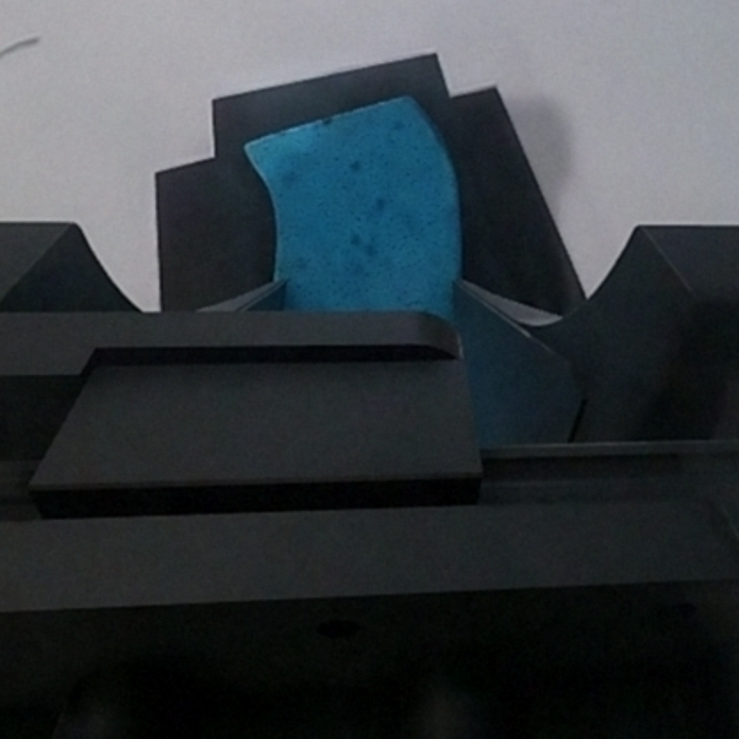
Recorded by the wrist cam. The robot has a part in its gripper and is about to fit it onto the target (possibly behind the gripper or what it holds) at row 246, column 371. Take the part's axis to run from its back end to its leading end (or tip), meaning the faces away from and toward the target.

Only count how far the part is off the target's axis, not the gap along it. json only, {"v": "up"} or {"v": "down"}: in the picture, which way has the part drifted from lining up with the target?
{"v": "down"}
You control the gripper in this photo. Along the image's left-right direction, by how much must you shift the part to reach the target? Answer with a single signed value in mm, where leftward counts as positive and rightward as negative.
-2 mm
